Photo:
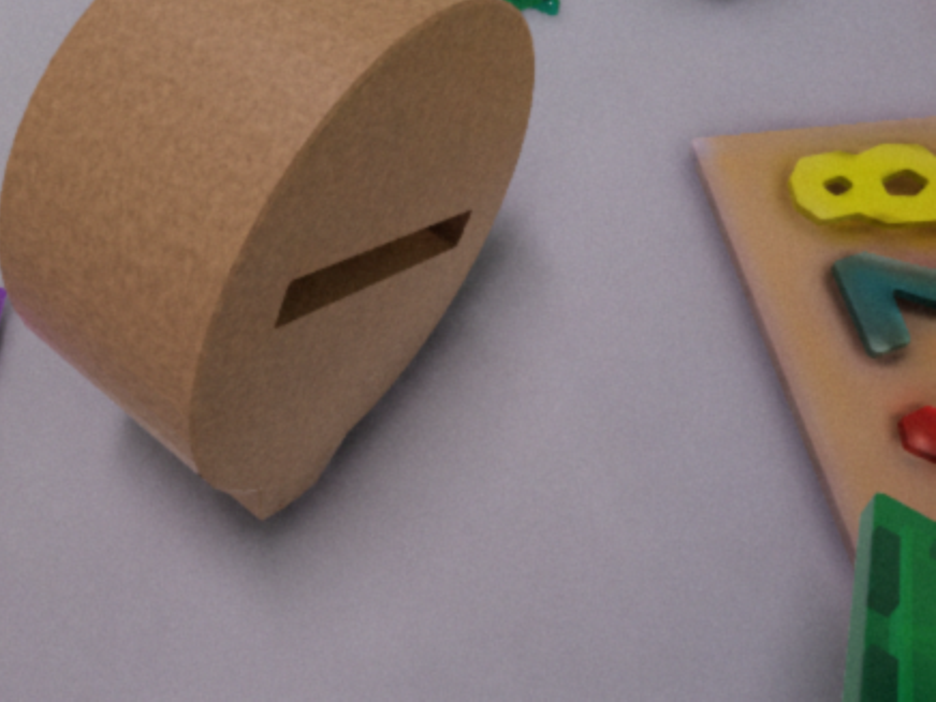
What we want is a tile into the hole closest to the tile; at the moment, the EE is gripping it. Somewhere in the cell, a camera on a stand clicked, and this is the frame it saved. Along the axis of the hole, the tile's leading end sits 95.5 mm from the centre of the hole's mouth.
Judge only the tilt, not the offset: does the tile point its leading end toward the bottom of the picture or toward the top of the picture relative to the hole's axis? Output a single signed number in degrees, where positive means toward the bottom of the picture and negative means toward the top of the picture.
1
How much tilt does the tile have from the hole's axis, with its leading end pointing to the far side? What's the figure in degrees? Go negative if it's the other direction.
-3
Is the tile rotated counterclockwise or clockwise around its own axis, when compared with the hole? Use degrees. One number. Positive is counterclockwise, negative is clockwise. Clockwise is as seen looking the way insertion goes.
-1
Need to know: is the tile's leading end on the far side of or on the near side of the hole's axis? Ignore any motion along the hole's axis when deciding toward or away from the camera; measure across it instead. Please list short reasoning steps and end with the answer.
Leading end at x=858, y=611, hole at x=386, y=261
Gap along the axis ≈ 95.5 mm
Pushed straight in, it lands at x=327, y=270
Its miss has a component of 45.0 px to the near side
Scale that way ≈ 1.84 px/mm
Offset = 45.0 / 1.84 = 24.5 mm
Final answer: Near side
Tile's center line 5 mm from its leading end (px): x=896, y=634
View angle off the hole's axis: 70°
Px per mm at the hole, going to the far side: 1.7
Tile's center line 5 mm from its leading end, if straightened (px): x=896, y=635
